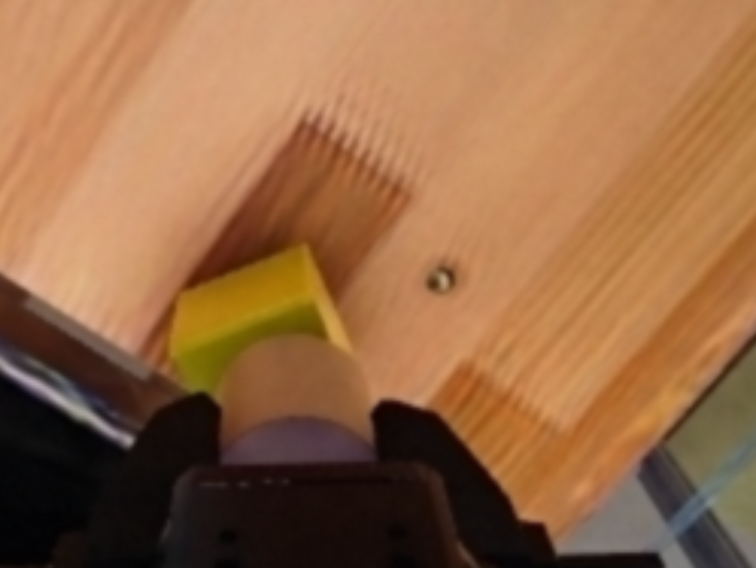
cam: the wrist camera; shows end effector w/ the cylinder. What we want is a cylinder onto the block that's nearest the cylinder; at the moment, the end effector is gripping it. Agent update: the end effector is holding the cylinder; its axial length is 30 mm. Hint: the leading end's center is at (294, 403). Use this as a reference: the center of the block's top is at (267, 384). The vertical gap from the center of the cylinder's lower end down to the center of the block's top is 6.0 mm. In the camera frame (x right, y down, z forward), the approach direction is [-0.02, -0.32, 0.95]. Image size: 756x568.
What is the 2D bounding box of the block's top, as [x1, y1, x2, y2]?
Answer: [166, 293, 366, 470]
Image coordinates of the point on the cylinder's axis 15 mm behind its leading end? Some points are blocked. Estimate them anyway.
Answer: (296, 446)
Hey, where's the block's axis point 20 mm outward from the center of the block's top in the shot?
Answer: (268, 436)
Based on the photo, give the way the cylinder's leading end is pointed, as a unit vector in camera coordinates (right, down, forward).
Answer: [-0.01, -0.35, 0.94]
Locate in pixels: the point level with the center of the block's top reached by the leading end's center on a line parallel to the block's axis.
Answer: (293, 389)
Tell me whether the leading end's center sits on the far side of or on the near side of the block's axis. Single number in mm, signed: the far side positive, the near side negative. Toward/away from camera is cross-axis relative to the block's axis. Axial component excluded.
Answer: 1
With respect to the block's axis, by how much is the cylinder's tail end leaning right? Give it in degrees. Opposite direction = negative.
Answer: -1
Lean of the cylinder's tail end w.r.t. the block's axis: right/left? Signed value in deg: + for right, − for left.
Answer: -1
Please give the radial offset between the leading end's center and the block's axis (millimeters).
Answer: 5
